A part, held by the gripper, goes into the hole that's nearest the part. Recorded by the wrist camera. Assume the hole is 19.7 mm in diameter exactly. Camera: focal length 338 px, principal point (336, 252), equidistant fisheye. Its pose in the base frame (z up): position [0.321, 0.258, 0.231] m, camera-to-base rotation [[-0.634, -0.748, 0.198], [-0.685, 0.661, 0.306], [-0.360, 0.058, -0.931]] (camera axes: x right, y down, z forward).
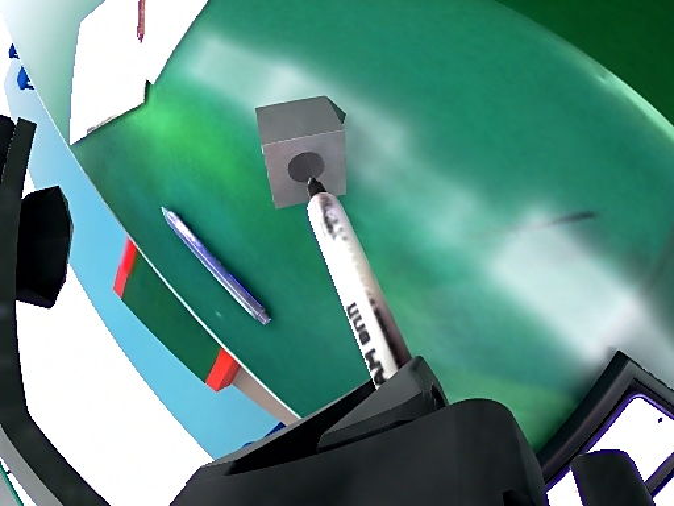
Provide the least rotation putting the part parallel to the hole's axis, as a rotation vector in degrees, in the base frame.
[1, 7, -1]

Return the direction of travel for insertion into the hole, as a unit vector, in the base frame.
[0.85, -0.14, -0.51]

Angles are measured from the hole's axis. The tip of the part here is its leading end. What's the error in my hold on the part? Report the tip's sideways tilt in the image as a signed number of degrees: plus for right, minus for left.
-3.5°

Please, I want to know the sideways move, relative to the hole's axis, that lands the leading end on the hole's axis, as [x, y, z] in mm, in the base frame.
[1.2, -0.7, 2.2]

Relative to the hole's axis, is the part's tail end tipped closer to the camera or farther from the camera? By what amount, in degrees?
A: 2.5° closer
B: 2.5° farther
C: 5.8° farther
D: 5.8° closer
C

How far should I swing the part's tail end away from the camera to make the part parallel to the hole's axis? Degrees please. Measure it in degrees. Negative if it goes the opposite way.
-5.8
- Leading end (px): (311, 178)
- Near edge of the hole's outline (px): (301, 153)
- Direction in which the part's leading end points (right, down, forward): [-0.33, -0.79, 0.51]
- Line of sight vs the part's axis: 45.8°
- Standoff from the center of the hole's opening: 7 mm
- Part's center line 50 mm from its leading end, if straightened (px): (336, 253)
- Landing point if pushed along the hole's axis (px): (308, 170)
